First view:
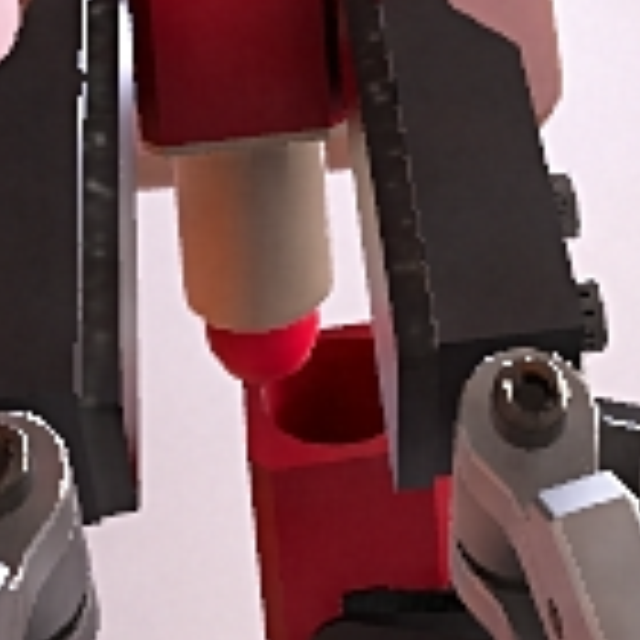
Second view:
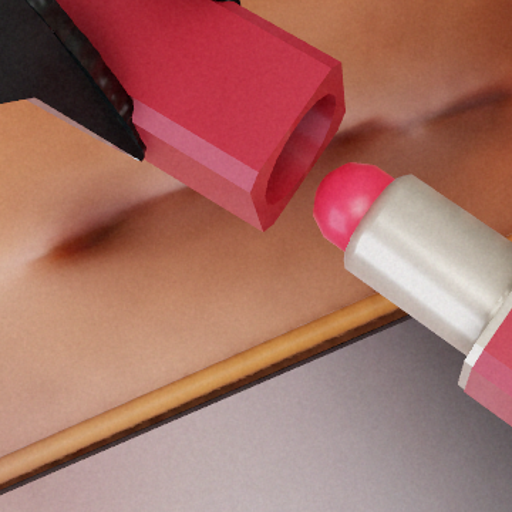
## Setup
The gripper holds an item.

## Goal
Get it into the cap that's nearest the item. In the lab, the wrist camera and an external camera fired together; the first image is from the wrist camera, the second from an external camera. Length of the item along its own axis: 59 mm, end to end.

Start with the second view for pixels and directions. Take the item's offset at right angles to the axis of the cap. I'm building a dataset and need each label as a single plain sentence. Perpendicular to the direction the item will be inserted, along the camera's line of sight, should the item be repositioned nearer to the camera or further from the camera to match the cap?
It should be repositioned nearer to the camera.
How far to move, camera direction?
7.3 mm toward the camera.
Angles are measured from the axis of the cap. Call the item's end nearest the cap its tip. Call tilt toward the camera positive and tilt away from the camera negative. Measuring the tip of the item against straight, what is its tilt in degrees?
-2°
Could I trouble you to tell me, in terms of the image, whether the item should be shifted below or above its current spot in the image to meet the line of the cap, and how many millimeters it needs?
Above, 2.4 mm
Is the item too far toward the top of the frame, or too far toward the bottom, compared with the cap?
Too far toward the bottom
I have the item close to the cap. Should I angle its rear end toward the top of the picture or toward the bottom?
Top
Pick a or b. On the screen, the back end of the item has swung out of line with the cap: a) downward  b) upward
a
